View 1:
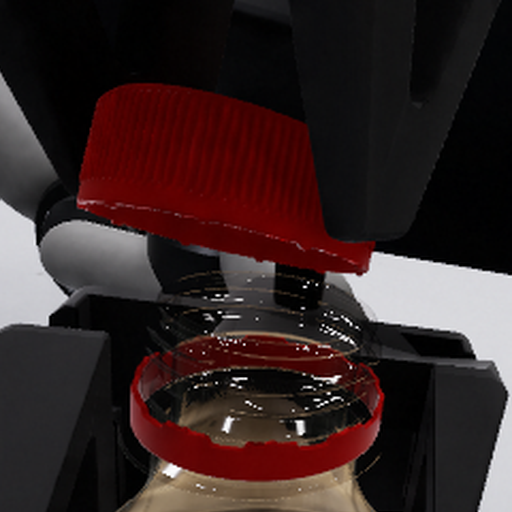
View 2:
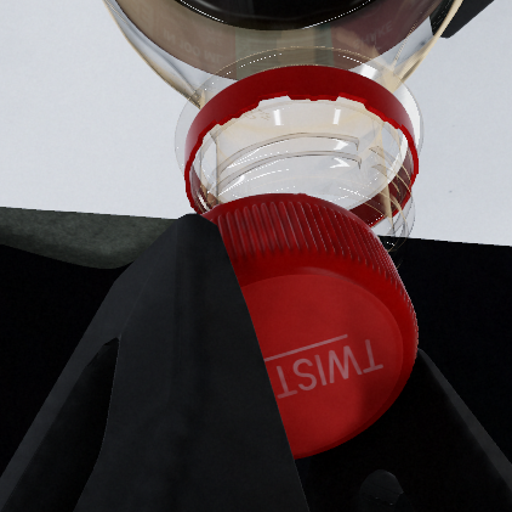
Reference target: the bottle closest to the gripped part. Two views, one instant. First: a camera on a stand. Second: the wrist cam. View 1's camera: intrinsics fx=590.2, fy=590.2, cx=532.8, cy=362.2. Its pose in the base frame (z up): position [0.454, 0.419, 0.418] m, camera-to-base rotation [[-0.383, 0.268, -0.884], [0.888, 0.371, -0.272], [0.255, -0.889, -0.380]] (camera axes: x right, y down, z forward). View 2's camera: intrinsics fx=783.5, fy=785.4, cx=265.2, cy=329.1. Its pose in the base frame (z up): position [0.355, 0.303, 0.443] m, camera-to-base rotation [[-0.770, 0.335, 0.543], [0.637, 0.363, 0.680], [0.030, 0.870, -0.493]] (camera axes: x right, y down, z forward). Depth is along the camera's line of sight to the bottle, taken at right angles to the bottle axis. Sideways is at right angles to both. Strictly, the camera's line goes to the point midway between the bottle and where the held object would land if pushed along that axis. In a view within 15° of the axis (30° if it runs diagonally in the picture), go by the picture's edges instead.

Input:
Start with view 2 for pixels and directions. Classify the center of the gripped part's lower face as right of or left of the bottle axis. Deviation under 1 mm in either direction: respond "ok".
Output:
Left

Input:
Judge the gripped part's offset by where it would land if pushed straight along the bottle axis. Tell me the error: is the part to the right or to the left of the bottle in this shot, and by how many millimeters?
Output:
To the left, 4.8 millimeters

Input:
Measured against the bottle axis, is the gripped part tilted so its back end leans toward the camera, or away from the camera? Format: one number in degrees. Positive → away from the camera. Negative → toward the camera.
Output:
-22

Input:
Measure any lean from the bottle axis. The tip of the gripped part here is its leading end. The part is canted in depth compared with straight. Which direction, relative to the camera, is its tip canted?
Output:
Away from the camera

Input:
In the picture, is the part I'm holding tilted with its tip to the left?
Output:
Yes

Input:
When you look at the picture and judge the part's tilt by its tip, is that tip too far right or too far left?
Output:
The tip is too far left.
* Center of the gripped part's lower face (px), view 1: [236, 247]
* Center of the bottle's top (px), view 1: [275, 304]
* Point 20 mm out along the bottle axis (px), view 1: [291, 138]
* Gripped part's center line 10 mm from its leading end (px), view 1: [252, 162]
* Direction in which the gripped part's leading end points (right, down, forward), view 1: [-0.18, 0.98, -0.01]
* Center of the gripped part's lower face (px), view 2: [268, 304]
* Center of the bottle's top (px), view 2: [305, 253]
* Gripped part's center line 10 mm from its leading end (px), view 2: [283, 358]
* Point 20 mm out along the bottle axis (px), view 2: [316, 405]
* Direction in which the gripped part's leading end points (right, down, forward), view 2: [-0.16, -0.61, 0.78]
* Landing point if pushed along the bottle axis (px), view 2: [266, 256]
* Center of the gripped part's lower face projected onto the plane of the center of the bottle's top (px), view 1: [232, 302]
